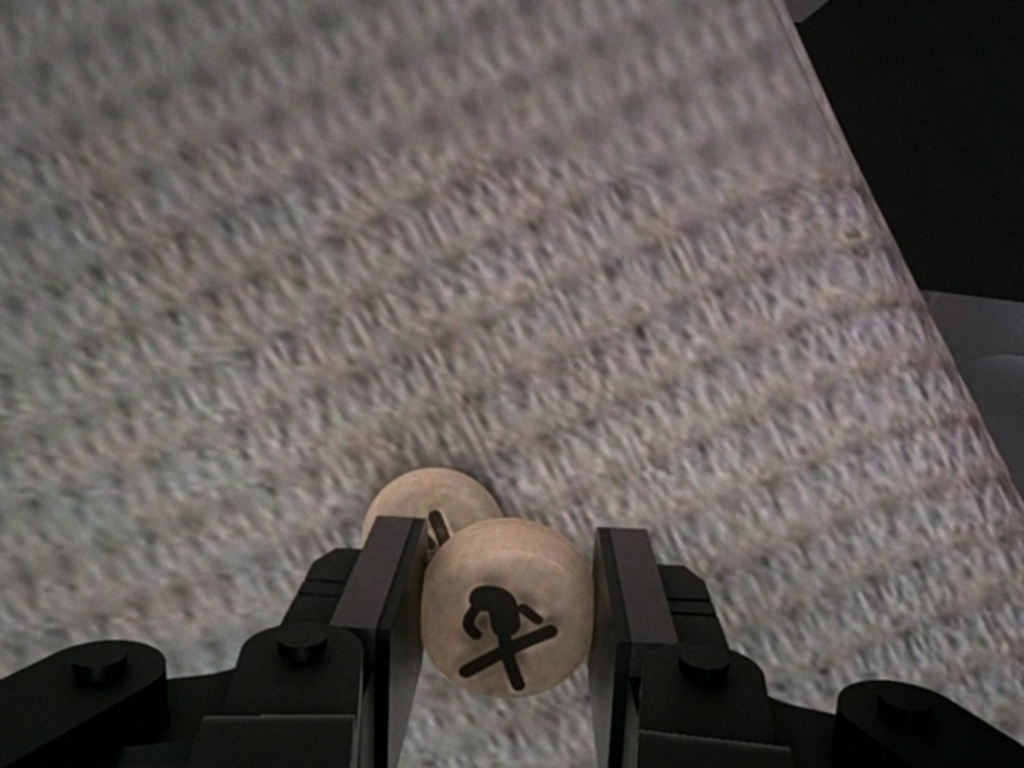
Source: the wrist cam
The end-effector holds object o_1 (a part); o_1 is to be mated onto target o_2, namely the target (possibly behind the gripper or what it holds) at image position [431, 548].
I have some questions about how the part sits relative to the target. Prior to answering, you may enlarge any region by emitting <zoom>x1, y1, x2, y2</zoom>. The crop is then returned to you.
<zoom>250, 298, 720, 768</zoom>
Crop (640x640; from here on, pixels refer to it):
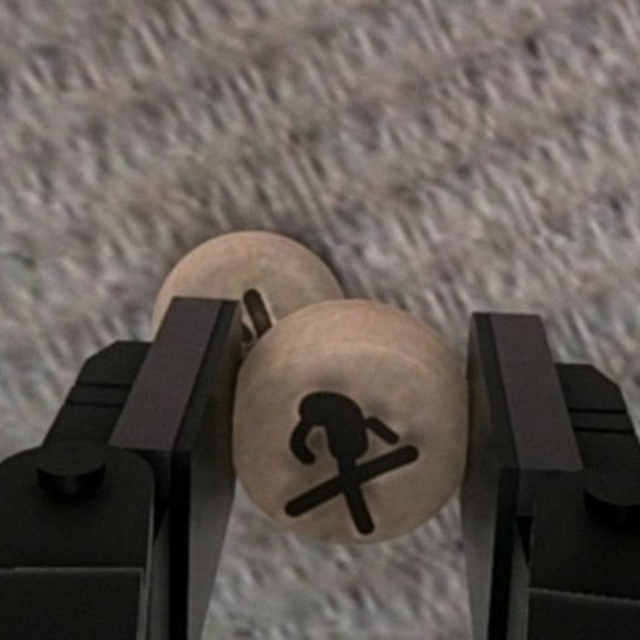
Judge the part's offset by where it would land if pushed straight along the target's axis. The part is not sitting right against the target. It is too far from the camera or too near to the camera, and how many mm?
Too near to the camera, by 5.2 mm.
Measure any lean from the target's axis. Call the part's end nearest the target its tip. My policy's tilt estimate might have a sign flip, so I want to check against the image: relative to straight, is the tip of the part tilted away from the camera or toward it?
The tip is tilted toward the camera.
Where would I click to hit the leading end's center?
(352, 393)
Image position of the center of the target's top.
(247, 340)
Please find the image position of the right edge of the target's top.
(340, 359)
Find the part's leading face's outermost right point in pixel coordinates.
(464, 414)
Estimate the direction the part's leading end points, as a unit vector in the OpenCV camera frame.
[0.03, -0.37, 0.93]
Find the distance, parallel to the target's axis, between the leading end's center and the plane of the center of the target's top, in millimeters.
29.6 mm
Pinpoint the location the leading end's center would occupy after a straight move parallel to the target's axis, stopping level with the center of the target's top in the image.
(357, 321)
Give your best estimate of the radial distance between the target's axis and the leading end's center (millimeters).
14.0
